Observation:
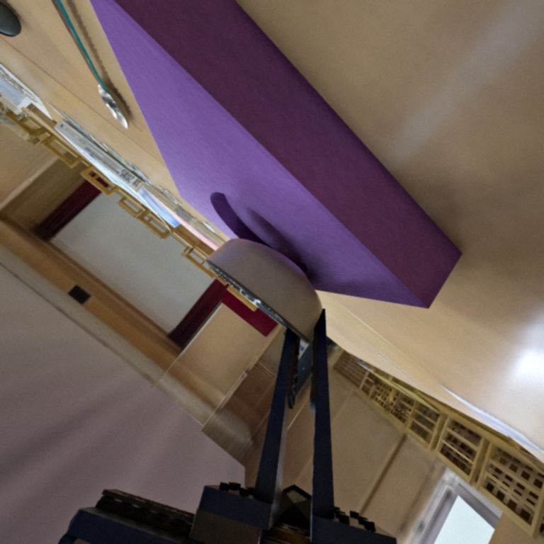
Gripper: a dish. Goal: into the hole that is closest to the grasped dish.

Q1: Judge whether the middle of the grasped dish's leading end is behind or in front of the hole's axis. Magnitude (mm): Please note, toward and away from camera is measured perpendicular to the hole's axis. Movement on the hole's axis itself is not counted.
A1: Unclear from this view: somewhere between 1 mm behind and 13 mm behind. A closer look or another angle would help.
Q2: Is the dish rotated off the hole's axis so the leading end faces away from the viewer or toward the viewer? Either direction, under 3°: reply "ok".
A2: ok
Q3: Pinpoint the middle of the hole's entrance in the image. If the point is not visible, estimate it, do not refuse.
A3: (258, 239)
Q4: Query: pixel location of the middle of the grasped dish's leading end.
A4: (283, 265)
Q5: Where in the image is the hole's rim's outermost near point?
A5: (265, 219)
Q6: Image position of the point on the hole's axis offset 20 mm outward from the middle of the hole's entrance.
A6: (240, 261)
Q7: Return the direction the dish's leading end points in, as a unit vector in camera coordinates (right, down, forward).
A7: [0.61, -0.77, 0.19]
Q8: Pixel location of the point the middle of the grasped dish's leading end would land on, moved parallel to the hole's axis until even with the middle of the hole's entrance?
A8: (284, 263)
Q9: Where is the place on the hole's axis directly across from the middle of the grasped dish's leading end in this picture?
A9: (256, 241)
